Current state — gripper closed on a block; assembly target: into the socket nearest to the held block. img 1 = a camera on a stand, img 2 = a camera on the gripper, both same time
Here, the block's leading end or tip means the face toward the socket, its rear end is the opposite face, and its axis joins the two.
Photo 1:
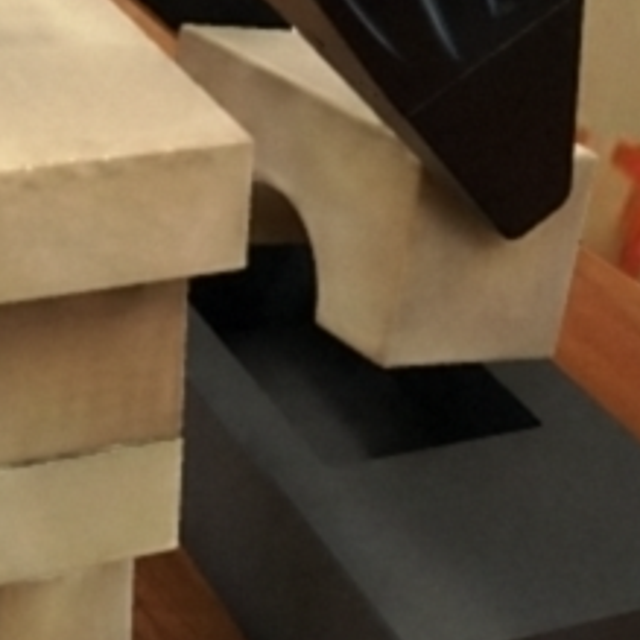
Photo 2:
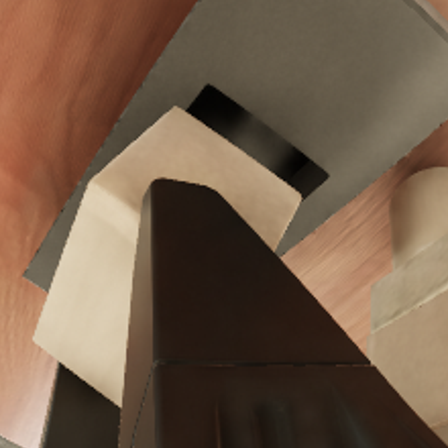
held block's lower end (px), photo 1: (339, 281)
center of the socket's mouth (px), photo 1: (334, 334)
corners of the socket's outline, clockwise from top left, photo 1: (148, 254), (339, 227), (546, 425), (327, 468)
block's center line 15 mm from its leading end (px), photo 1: (360, 180)
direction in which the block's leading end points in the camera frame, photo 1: [-0.19, 0.96, 0.20]
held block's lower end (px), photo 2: (179, 238)
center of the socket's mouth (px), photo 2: (189, 216)
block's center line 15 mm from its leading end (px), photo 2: (146, 281)
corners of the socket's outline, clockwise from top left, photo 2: (207, 82), (331, 175), (176, 307), (82, 247)
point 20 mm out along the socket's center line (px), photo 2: (165, 275)
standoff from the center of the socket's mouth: 0.8 cm
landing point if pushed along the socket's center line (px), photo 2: (188, 216)
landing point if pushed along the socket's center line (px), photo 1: (335, 333)
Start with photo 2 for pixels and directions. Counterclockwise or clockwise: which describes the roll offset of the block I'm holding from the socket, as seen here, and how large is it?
Counterclockwise, 8°.
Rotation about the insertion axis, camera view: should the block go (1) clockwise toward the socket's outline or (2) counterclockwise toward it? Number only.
1
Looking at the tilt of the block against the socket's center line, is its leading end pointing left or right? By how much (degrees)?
11° right
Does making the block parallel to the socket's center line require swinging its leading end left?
yes
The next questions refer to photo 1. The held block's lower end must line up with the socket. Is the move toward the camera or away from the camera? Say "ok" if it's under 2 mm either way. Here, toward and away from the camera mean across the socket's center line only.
ok
